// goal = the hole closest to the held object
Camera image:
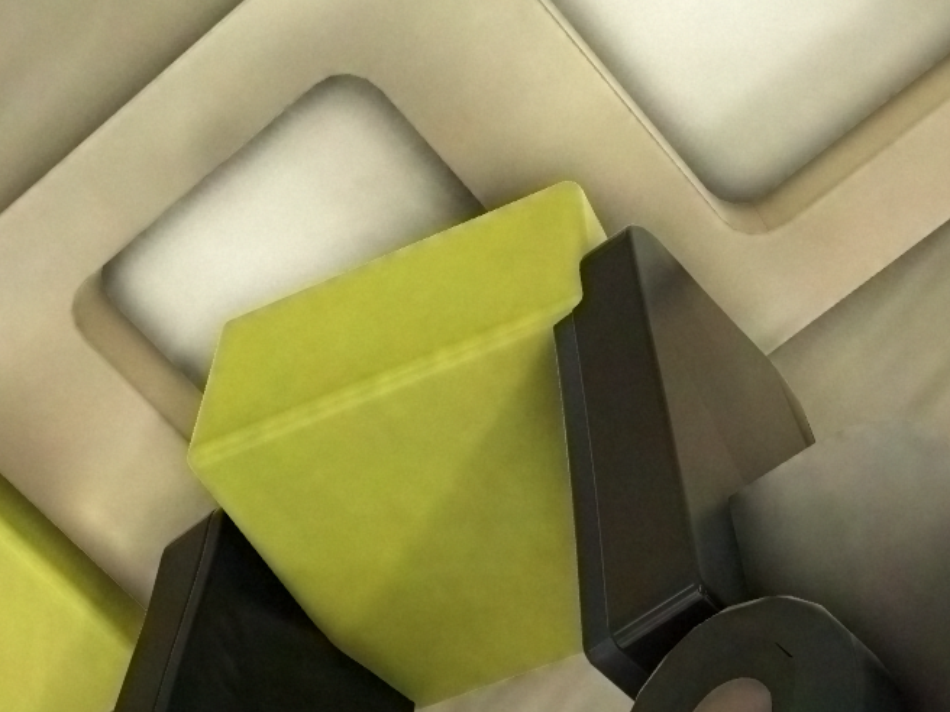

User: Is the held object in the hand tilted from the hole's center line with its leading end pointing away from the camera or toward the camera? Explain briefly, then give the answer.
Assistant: If it were straight, the held object would be seen about 25° from end-on
It's seen about 38° from end-on
Its tail end leans 38 - 25 = 13° away from the camera, so its leading end points toward the camera
Answer: Toward

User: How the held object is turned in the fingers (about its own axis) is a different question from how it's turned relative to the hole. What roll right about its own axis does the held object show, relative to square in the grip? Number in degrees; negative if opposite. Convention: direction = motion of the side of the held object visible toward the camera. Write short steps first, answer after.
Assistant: Across its leading end, its midline runs from (314, 452) to (652, 320)
Square in the fingers, that would run from (342, 481) to (628, 286)
So it's rolled about 15° right
Answer: 15

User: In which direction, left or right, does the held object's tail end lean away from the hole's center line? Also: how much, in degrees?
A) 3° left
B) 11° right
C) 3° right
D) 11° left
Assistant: C

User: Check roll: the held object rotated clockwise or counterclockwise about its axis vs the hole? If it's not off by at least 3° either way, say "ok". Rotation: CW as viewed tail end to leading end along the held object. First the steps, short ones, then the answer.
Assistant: Across its leading end, its midline runs from (314, 452) to (652, 320)
Matched to the hole, that would run from (341, 481) to (628, 286)
So it's rolled about 14° clockwise
Answer: Clockwise

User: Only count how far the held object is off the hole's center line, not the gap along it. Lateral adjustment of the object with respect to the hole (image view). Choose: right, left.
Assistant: Left
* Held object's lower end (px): (479, 387)
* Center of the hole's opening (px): (335, 331)
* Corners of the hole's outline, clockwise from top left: (49, 307), (349, 53), (615, 355), (323, 578)
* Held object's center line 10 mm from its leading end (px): (479, 471)
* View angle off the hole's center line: 23°
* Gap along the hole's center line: 12.0 mm
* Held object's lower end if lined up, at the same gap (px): (318, 387)
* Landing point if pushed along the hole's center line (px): (482, 331)
